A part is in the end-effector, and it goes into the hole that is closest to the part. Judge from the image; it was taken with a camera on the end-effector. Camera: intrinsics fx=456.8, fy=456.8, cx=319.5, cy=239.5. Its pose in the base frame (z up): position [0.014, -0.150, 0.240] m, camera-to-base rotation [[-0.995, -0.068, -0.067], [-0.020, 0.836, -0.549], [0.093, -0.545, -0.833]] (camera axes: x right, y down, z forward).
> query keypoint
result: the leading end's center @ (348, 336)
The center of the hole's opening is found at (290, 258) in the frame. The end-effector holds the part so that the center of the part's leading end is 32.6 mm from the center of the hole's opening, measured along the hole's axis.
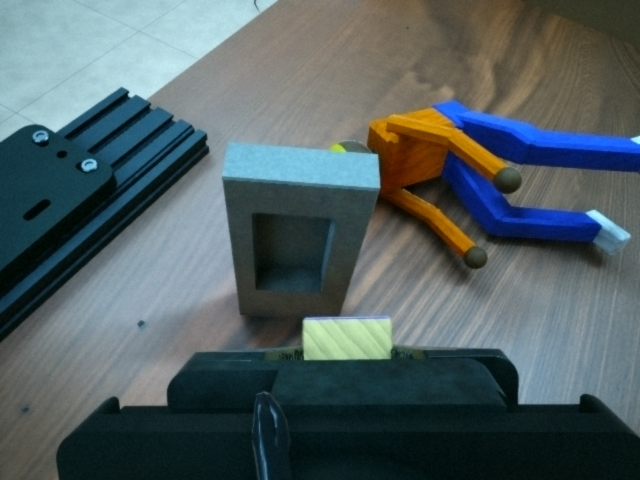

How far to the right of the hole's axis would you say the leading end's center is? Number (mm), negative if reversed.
+25.6
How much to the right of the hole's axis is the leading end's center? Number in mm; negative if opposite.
+25.6
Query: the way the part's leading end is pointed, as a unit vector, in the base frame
[0.03, -0.99, 0.14]
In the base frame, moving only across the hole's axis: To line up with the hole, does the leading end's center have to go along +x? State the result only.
yes
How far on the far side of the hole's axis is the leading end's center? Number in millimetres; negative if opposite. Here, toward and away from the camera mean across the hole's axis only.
+7.8
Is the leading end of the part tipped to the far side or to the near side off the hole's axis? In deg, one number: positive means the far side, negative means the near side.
-8
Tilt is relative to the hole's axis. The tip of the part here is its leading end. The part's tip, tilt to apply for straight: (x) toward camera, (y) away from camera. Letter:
y
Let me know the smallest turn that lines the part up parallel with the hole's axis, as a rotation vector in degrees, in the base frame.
[8, 0, -2]
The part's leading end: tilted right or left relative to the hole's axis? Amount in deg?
1 degree left
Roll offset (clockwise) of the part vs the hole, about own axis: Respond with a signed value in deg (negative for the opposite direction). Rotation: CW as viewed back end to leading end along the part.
-10
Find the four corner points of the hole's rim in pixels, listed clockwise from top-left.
(251, 212), (336, 218), (320, 293), (255, 289)
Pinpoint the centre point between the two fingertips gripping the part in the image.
(348, 361)
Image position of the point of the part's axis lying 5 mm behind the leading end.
(348, 348)
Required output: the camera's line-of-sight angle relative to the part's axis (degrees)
77
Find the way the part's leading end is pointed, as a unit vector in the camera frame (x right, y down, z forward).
[0.00, -0.91, 0.42]
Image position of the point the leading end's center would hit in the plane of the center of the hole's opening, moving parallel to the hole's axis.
(347, 268)
